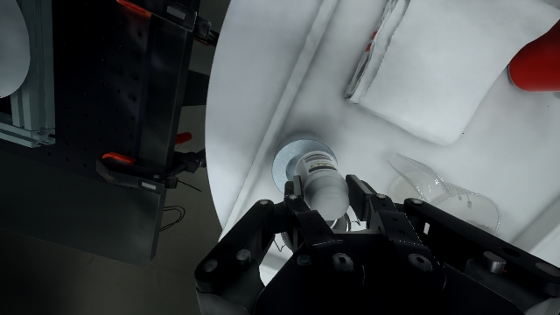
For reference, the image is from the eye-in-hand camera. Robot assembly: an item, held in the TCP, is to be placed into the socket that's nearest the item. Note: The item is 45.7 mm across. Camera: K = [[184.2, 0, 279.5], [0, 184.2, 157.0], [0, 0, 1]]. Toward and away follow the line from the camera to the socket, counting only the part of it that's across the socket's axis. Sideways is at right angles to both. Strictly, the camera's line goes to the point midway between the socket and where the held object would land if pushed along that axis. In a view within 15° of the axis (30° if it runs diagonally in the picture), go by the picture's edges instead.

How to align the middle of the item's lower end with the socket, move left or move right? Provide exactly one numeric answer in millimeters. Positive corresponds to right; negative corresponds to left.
-12
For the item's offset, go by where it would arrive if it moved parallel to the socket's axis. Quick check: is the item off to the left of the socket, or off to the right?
It's off to the right.
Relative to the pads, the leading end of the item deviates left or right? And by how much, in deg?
0 deg
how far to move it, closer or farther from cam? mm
farther, 7 mm
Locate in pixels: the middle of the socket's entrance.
x=304, y=171
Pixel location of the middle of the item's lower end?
x=316, y=170
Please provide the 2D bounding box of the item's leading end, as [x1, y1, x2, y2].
[294, 150, 337, 189]
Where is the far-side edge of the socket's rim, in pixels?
x=310, y=187
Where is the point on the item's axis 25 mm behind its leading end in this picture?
x=320, y=180
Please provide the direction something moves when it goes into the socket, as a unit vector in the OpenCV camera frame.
[0.03, -0.29, 0.96]
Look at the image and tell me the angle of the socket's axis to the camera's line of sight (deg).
22
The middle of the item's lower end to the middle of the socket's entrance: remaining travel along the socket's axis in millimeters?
Can't tell exactly from this far: roughly 10 to 34 mm. A closer look would settle it.
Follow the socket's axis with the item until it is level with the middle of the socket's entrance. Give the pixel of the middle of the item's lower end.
x=312, y=163
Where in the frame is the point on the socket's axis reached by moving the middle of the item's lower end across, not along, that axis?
x=306, y=179
